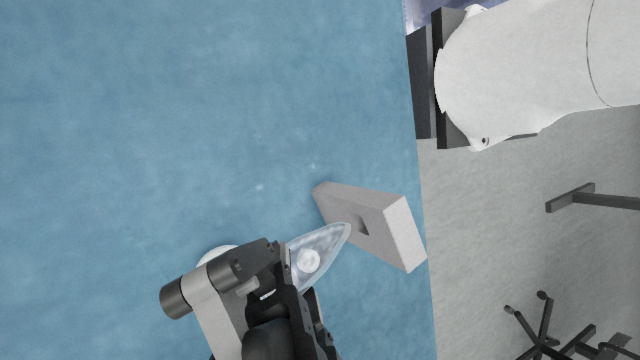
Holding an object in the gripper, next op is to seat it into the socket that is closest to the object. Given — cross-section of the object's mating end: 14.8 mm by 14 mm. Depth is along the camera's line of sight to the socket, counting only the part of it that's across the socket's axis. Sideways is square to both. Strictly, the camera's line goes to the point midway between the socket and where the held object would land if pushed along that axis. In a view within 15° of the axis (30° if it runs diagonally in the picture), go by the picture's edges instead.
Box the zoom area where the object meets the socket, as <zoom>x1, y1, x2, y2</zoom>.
<zoom>290, 150, 420, 280</zoom>
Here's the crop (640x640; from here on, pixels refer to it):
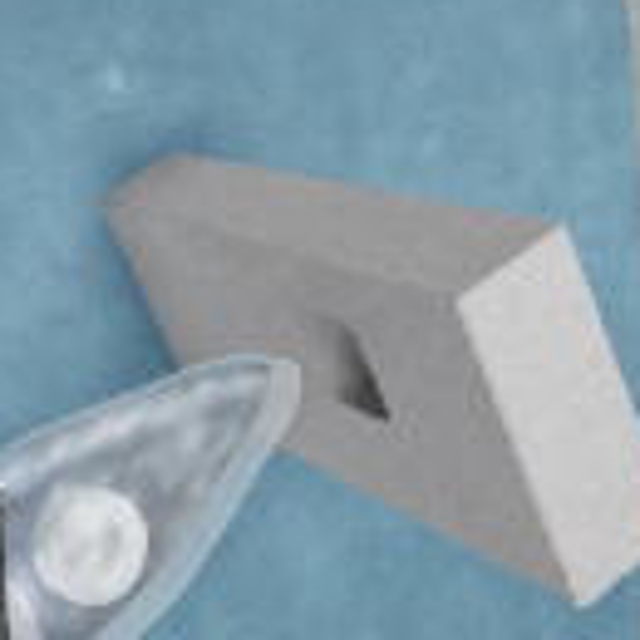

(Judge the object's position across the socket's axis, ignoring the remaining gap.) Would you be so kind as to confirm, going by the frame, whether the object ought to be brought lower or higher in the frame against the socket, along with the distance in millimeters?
Lower, 5.5 mm

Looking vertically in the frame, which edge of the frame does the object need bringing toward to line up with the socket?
The bottom edge
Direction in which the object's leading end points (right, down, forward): [0.74, -0.51, 0.44]
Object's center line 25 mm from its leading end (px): [169, 456]
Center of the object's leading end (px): [280, 363]

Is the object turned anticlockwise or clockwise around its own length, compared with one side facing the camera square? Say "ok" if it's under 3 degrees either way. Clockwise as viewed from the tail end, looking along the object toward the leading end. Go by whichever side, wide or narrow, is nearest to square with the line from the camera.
Clockwise
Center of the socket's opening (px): [340, 363]

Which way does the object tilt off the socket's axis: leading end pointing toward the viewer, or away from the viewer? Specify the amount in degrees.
Away, 5 degrees

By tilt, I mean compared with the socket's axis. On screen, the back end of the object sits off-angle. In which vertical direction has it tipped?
Down
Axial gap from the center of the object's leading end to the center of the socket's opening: 8.7 mm
